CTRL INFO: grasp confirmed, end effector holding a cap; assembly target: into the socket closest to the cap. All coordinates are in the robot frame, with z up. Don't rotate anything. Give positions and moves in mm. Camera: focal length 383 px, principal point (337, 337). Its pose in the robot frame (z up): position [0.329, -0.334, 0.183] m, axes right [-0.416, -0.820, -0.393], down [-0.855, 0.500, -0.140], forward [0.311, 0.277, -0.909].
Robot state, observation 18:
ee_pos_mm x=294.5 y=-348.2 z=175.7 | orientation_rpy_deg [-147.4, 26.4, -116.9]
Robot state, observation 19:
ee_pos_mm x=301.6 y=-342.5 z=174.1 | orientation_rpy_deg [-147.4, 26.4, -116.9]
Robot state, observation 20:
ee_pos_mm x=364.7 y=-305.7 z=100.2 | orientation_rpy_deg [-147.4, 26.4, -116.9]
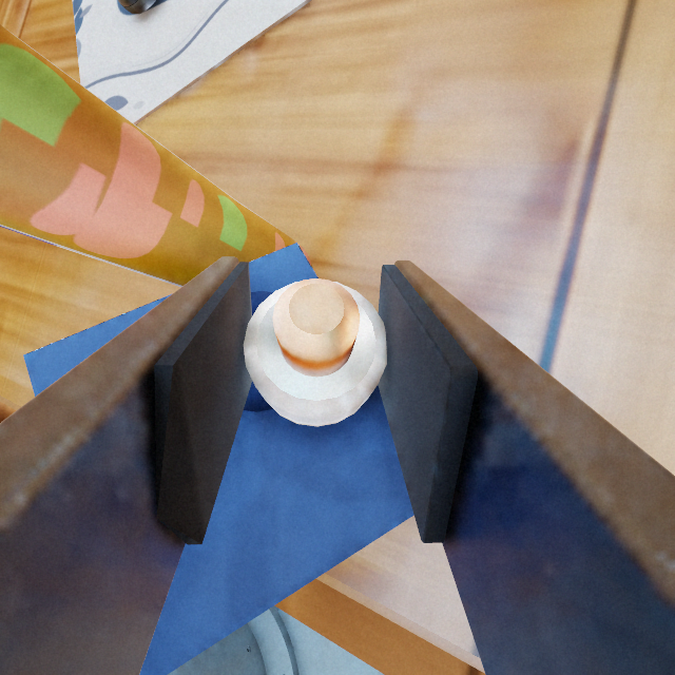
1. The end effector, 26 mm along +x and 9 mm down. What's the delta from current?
x=26.0 y=0.0 z=-9.0

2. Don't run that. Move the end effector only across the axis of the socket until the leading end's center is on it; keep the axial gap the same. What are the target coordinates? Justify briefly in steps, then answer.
Now at x=364.7 y=-305.7 z=100.2
Move by x=14.1 y=10.1 z=5.7
x: 364.7 + 14.1 = 378.8
y: -305.7 + 10.1 = -295.6
z: 100.2 + 5.7 = 105.9
Answer: x=378.8 y=-295.6 z=105.9

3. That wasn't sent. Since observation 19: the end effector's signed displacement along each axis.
x=63.1 y=36.8 z=-73.9

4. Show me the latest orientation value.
[-147.4, 26.4, -116.9]
